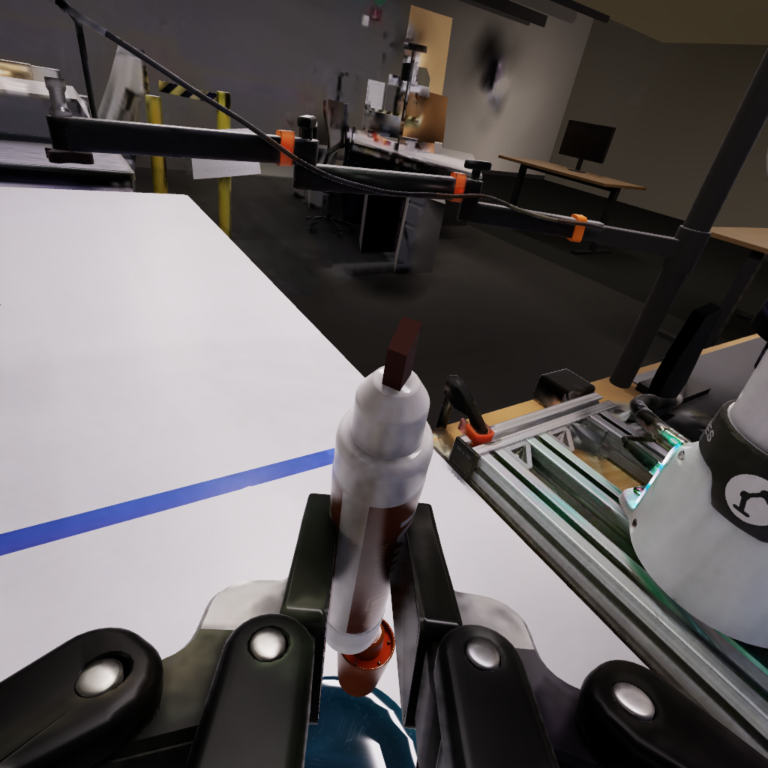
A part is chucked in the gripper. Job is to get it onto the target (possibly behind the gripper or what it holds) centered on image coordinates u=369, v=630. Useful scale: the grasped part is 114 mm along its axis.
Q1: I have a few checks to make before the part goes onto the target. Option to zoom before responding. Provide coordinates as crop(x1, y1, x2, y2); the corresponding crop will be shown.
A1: crop(250, 480, 420, 650)
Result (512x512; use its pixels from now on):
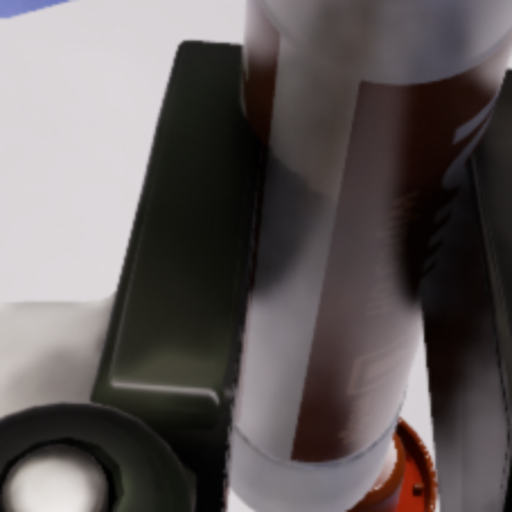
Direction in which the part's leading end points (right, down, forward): [-0.12, 0.71, 0.69]
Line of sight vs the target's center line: 31 degrees
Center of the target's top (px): (359, 452)

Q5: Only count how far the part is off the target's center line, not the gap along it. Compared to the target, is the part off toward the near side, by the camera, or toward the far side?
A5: Toward the near side, 3.5 mm.

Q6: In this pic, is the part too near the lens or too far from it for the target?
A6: Too near
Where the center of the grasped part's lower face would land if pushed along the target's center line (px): (293, 468)
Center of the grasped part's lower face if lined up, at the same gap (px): (369, 412)
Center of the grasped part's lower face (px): (301, 427)

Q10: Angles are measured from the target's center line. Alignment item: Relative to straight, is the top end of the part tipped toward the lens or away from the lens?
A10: The top end is tipped 12° toward the lens.

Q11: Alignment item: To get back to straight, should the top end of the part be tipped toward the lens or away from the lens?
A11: The top end should be tipped 12° away from the lens.
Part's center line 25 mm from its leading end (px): (320, 328)
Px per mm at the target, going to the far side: 9.0
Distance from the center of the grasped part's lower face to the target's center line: 7.3 mm
